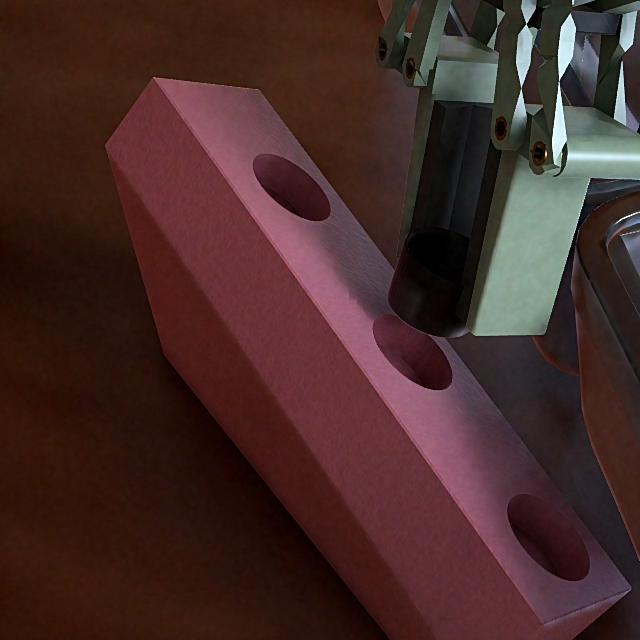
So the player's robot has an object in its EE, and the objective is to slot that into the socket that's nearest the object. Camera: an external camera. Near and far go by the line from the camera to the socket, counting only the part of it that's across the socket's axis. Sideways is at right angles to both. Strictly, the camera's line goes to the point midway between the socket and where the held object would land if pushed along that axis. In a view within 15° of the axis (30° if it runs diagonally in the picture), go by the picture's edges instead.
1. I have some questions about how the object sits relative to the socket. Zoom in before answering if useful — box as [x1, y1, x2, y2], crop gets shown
[280, 220, 520, 460]
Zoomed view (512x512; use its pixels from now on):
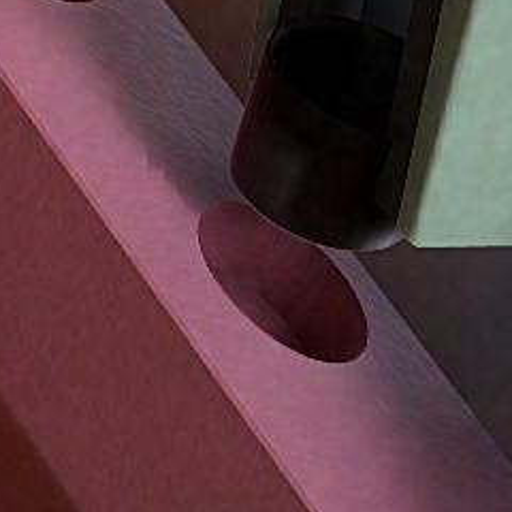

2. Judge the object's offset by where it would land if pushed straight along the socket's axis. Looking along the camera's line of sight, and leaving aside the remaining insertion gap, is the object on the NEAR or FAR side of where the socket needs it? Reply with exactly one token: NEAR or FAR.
FAR

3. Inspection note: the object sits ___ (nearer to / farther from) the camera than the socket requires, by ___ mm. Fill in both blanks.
Farther from, 3.1 mm

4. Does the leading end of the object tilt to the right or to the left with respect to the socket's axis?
right

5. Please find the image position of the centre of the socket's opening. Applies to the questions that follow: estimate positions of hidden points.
(283, 281)

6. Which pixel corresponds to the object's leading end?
(316, 197)

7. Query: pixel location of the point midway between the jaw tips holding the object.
(402, 149)

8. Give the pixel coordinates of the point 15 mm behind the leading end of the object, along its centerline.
(358, 105)

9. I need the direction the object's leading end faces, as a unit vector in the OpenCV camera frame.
[-0.32, 0.79, 0.53]

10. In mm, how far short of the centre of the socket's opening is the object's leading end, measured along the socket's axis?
10.8 mm

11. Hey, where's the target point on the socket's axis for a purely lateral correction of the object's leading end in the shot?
(333, 227)

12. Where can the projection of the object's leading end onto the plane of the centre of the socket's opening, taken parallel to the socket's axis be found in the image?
(267, 250)
